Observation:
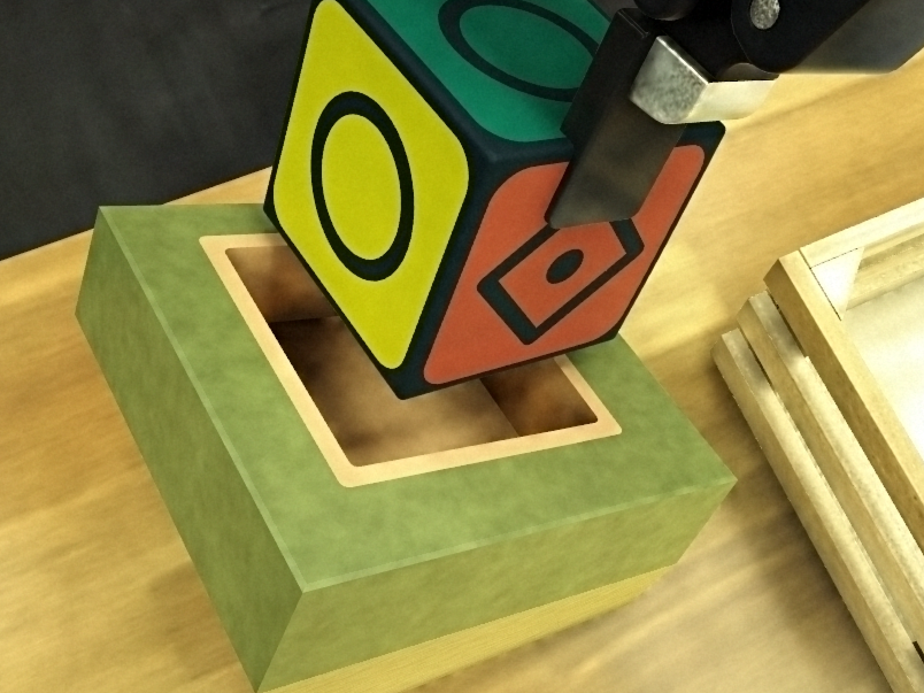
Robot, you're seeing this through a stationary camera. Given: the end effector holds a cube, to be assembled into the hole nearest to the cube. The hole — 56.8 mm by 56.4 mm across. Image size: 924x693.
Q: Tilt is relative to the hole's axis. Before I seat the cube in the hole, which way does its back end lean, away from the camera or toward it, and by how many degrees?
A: Toward the camera, by 5 degrees.
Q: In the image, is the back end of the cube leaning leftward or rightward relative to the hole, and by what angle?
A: Leftward, 3°
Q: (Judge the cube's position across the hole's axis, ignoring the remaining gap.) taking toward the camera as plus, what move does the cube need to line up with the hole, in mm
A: +13.8 mm
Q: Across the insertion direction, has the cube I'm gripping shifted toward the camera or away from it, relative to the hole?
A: It has shifted away from the camera.
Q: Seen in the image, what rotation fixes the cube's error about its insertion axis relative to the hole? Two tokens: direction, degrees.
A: clockwise 4
